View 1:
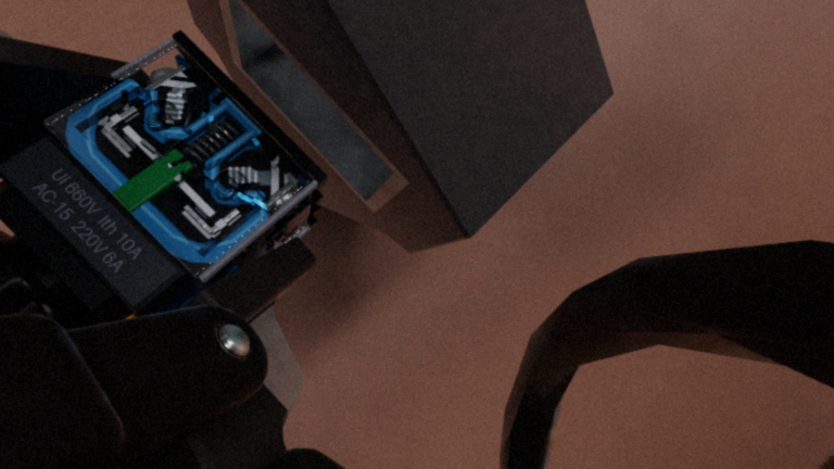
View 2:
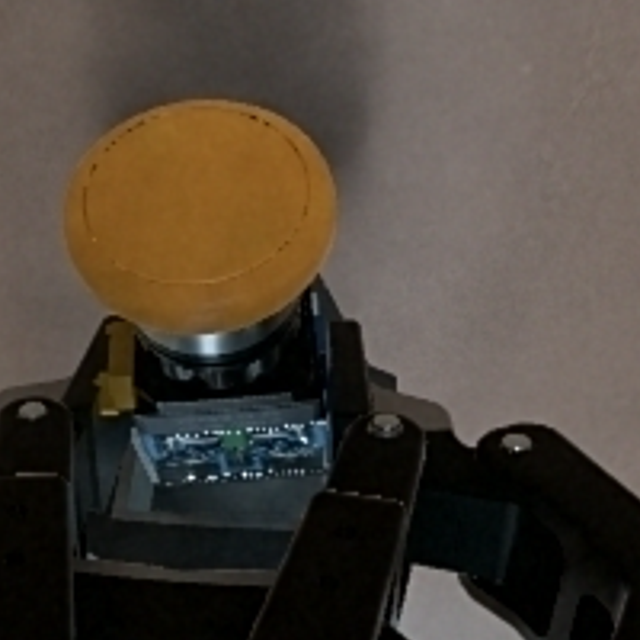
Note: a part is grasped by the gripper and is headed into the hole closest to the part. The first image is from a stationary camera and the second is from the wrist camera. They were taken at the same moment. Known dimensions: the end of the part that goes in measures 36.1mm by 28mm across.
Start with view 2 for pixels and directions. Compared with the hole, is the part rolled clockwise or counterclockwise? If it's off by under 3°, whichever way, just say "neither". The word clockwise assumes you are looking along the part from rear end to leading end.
counterclockwise
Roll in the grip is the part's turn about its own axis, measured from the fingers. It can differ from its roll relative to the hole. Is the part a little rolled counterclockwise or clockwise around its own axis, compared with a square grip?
counterclockwise
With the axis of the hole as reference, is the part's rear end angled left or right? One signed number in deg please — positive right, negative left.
-1
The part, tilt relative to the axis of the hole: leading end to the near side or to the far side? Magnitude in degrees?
8° to the far side
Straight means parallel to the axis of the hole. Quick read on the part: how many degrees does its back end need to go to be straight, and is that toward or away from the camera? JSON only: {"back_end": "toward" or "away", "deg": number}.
{"back_end": "away", "deg": 8}
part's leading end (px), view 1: (256, 139)
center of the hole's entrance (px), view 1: (308, 113)
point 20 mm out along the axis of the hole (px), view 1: (229, 179)
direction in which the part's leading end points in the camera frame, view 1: [0.66, -0.65, 0.38]
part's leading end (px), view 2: (239, 420)
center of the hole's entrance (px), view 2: (229, 450)
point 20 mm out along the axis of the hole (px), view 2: (221, 401)
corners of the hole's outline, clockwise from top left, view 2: (149, 386), (324, 392), (321, 519), (127, 509)
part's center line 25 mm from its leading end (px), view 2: (228, 366)
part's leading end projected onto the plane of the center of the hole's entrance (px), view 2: (242, 446)
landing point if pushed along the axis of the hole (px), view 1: (298, 105)
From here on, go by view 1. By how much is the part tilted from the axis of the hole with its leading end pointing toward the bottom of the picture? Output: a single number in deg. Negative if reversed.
2
